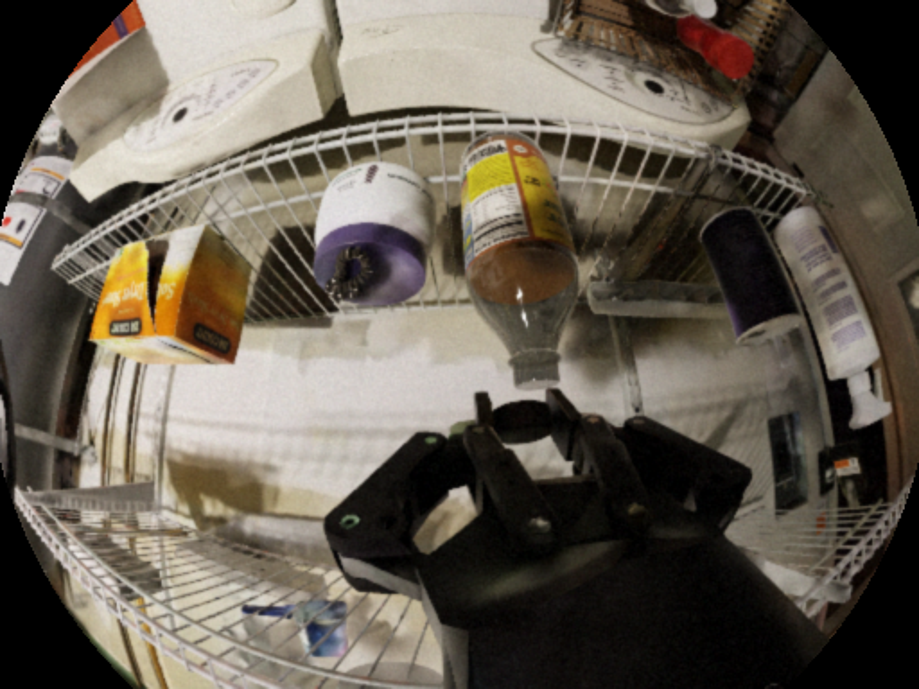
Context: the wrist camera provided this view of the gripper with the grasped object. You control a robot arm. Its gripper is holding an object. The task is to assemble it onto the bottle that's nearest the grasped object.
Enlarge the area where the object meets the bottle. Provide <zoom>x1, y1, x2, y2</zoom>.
<zoom>400, 310, 580, 490</zoom>
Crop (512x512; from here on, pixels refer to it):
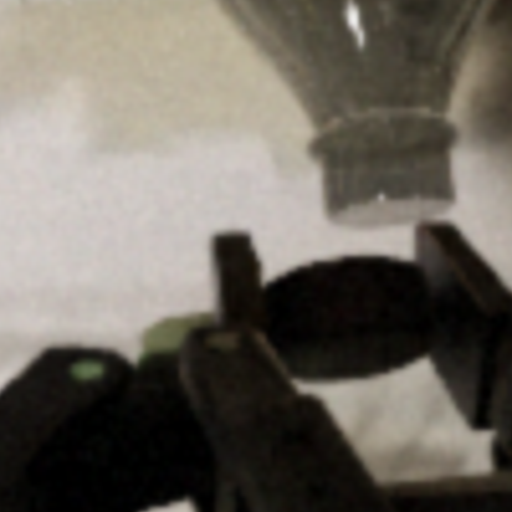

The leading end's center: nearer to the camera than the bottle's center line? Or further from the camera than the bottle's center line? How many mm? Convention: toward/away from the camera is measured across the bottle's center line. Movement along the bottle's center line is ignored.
Unclear from this view: somewhere between 17.0 mm nearer and 1.0 mm nearer. I'd look again from closer, or from another side.

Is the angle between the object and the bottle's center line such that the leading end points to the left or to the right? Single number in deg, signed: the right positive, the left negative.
-4

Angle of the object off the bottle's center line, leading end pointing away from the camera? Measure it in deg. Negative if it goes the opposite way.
12

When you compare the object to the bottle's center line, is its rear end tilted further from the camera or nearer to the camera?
nearer

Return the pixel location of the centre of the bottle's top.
(390, 214)

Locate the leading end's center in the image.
(342, 290)

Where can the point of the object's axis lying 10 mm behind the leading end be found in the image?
(348, 344)

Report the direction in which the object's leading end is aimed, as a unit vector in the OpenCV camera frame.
[-0.04, -0.83, 0.56]

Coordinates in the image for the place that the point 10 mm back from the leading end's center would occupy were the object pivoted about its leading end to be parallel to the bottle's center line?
(345, 346)

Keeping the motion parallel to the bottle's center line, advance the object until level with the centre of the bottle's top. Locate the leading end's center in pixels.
(336, 210)
